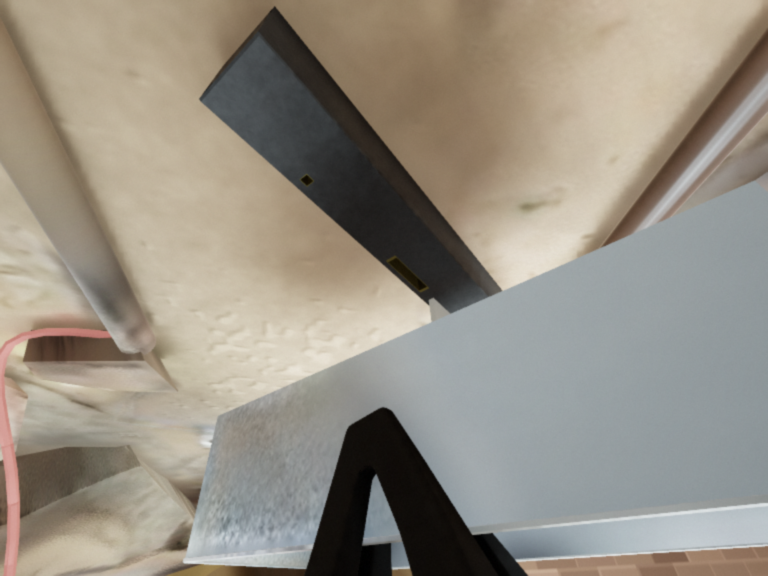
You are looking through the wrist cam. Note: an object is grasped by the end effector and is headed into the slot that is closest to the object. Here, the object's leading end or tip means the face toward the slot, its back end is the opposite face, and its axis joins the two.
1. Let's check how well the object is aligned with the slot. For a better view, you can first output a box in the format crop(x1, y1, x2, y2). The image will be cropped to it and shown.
crop(300, 190, 660, 550)
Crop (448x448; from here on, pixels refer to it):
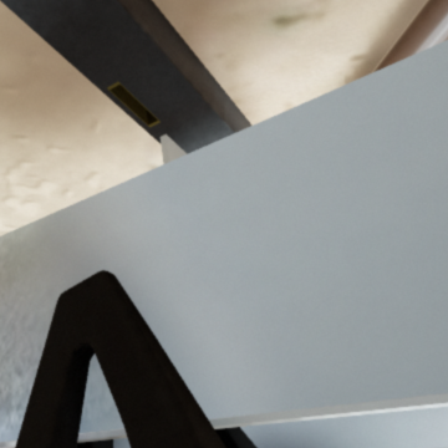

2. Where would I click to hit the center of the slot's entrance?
[134, 105]

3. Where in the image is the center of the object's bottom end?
[179, 150]

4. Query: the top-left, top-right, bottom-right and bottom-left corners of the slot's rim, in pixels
[109, 90], [120, 84], [158, 120], [148, 125]

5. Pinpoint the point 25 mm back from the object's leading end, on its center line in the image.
[189, 207]

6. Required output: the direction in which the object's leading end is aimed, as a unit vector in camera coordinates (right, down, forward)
[-0.03, -0.76, 0.65]

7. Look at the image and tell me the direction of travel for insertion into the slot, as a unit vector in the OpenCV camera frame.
[-0.05, -0.75, 0.65]

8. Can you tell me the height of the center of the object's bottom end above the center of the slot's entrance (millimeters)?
13

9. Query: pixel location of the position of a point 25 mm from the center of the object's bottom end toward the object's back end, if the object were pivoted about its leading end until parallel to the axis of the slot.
[190, 207]

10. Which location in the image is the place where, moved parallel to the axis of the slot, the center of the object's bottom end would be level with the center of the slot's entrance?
[174, 125]

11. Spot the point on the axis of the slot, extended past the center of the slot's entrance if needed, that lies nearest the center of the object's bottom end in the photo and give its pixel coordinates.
[138, 131]

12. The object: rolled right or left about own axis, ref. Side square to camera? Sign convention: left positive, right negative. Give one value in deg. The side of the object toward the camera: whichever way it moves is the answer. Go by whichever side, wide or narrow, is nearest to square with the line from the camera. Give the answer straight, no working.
+25

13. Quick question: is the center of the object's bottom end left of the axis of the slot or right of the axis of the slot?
Right

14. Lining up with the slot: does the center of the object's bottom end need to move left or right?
Left

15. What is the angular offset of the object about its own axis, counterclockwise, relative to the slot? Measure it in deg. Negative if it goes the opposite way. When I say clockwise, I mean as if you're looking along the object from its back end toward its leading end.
0

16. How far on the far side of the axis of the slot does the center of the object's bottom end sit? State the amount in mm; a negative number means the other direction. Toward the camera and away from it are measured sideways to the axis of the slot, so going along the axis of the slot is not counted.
+16
